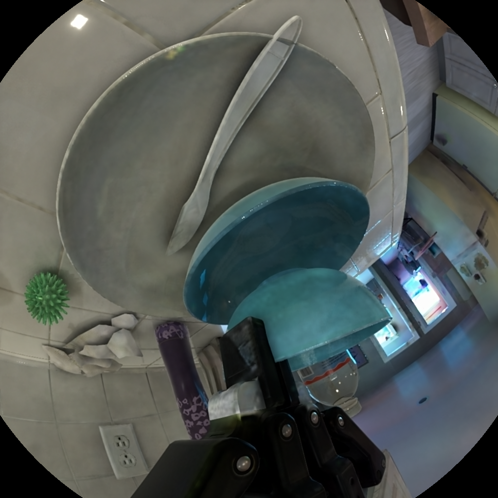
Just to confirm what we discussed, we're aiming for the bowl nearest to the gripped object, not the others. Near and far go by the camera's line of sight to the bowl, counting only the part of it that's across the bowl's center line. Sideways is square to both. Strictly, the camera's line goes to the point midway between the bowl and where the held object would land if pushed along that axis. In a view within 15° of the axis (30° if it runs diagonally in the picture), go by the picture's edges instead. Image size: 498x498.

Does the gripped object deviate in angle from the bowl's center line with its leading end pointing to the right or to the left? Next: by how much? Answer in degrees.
9° right

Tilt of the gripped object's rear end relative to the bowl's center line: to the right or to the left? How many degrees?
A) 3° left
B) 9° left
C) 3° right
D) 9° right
B

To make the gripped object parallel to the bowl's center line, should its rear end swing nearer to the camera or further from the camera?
further

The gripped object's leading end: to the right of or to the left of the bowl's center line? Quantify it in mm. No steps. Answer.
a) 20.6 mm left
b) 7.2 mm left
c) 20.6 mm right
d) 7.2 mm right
b

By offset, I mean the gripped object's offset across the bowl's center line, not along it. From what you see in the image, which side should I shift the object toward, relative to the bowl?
The right

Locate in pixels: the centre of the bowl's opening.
(289, 273)

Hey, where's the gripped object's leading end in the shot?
(284, 286)

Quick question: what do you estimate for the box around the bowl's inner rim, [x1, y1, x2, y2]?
[187, 186, 367, 323]

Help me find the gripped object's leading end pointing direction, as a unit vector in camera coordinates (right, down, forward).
[-0.22, -0.73, 0.65]

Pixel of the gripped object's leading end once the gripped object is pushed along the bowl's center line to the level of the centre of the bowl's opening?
(280, 278)
